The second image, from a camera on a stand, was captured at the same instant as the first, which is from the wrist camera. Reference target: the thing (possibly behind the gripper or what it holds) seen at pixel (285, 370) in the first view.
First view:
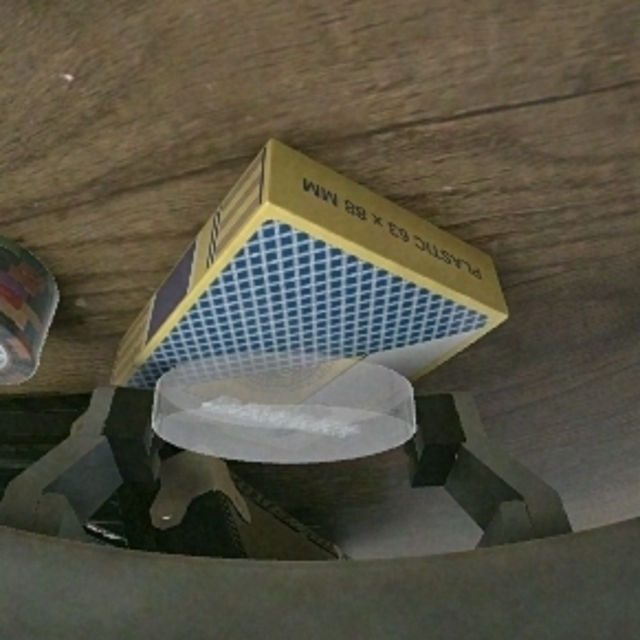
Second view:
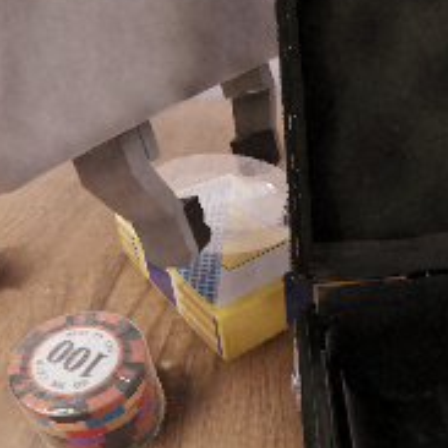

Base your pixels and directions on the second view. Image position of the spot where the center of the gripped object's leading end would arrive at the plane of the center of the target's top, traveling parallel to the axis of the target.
x=224, y=226

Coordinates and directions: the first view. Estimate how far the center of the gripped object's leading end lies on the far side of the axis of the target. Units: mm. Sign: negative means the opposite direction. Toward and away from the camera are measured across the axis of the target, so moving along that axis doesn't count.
-1

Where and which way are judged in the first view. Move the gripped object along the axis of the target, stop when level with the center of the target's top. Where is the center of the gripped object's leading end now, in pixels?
x=284, y=368

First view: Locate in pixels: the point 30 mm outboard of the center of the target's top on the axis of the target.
x=284, y=484

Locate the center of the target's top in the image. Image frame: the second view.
x=226, y=226

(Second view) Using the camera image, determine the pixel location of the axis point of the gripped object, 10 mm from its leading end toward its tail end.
x=223, y=185

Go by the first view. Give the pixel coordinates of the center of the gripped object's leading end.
x=284, y=398

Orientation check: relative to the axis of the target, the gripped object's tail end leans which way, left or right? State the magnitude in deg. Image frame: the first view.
0.2° right

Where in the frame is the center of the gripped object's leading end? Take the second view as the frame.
x=221, y=208

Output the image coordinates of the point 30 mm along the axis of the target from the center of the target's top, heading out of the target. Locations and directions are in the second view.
x=218, y=156

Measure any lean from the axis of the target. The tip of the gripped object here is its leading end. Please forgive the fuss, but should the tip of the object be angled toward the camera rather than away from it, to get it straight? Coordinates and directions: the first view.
No

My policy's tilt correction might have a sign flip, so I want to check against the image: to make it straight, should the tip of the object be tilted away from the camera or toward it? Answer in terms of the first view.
The tip should be tilted away from the camera.

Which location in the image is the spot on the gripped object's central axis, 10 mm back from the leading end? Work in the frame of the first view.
x=283, y=438

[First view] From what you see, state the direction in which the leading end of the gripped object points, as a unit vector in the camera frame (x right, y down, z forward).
[-0.01, -0.78, 0.63]
